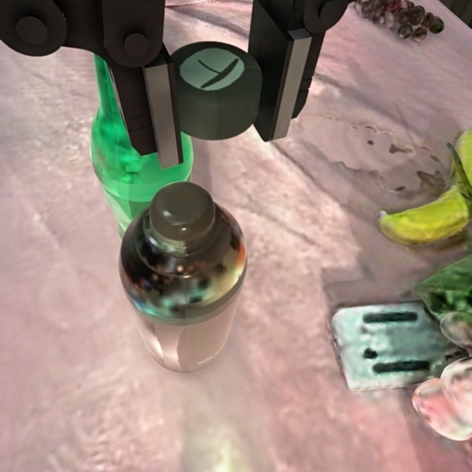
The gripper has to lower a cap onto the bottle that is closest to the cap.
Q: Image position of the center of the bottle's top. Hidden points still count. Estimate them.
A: (181, 201)
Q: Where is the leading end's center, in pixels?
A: (211, 110)
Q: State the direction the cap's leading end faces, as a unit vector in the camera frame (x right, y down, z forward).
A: [-0.07, 0.50, 0.86]
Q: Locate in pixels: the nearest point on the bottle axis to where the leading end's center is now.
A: (175, 133)
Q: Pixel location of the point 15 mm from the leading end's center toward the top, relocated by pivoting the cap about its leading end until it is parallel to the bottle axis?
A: (212, 69)
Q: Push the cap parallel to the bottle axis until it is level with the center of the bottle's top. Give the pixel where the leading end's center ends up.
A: (210, 179)
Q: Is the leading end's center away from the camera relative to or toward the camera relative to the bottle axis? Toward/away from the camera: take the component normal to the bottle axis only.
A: away
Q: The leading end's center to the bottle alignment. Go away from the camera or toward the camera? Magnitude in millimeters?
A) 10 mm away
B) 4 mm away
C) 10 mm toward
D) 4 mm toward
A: C
